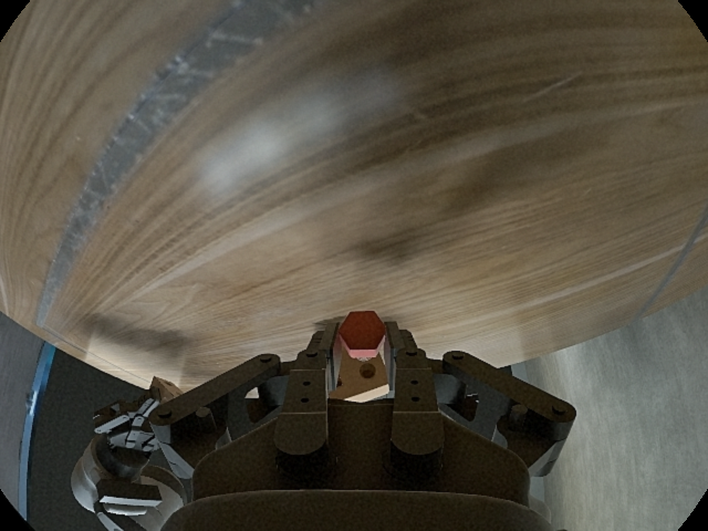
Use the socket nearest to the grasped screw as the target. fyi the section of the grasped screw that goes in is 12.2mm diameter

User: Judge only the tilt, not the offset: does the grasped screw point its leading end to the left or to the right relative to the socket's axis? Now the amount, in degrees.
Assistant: Right, 1°
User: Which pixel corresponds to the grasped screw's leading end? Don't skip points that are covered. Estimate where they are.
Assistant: (363, 352)
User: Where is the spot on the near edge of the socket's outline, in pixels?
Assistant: (367, 378)
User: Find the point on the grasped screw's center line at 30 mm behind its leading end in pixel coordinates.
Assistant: (362, 332)
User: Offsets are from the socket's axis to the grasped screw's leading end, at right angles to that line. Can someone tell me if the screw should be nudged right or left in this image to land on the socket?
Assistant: It should be nudged right.
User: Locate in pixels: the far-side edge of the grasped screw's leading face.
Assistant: (363, 342)
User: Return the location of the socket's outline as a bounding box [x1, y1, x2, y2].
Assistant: [359, 363, 375, 378]
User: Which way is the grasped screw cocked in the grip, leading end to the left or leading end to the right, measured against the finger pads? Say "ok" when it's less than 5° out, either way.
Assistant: ok
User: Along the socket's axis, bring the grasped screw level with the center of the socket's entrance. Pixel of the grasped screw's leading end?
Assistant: (364, 375)
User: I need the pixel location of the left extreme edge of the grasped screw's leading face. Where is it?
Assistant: (353, 352)
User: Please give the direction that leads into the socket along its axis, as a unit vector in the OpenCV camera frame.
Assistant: [0.04, 0.59, 0.80]
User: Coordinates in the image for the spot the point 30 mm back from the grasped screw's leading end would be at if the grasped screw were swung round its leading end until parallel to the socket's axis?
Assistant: (363, 333)
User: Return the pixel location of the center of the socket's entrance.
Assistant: (367, 370)
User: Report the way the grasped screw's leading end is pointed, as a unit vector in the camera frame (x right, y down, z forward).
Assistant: [0.05, 0.60, 0.80]
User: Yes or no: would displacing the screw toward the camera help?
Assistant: No
